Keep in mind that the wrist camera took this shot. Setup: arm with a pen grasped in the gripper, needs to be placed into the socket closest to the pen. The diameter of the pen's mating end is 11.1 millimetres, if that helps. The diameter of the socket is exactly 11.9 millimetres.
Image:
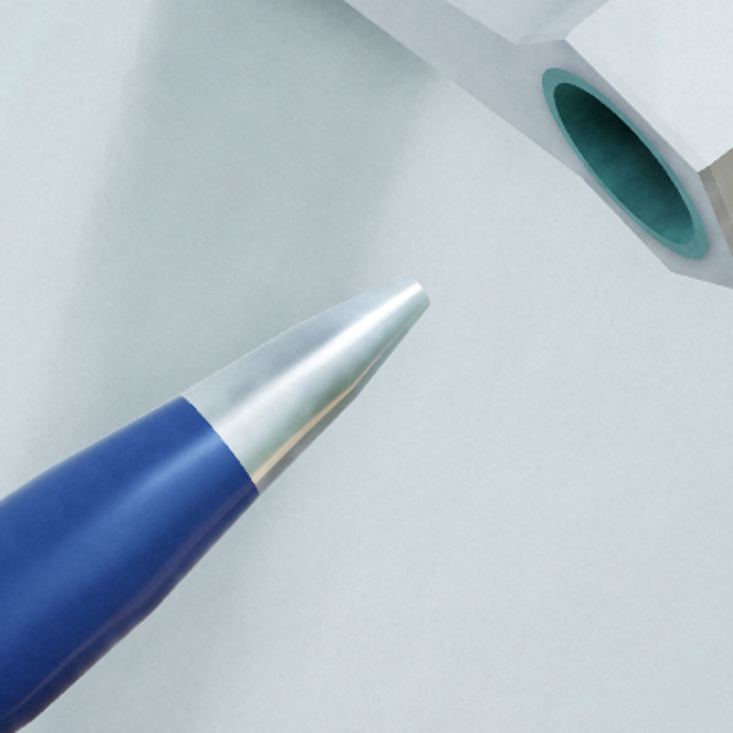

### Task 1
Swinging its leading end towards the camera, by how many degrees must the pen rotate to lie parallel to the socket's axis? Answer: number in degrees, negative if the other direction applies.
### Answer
10
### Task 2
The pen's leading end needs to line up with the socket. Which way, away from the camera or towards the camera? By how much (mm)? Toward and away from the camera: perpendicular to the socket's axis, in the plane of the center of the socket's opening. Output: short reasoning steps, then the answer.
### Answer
Leading end at (416, 290), socket at (622, 164)
Gap along the axis ≈ 13.7 mm
Pushed straight in, it lands at (604, 144)
Its miss has a component of 0.3 px away from the camera
Scale that way ≈ 4.74 px/mm
Offset = 0.3 / 4.74 = 0.1 mm
Answer: towards, 0.1 mm
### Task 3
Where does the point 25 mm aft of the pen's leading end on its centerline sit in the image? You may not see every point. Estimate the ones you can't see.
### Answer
(84, 552)
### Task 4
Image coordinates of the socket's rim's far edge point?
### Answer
(600, 179)
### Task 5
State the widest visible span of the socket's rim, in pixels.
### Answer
207 px
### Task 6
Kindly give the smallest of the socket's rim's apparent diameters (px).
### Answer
56 px
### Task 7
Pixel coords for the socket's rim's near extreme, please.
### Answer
(646, 146)
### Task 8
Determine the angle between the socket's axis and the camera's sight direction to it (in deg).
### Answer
75°
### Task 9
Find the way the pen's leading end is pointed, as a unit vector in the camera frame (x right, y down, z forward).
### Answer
[0.79, -0.61, 0.07]
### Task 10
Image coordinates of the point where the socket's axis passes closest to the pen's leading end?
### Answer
(432, 310)
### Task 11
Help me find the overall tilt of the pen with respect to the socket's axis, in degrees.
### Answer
10°
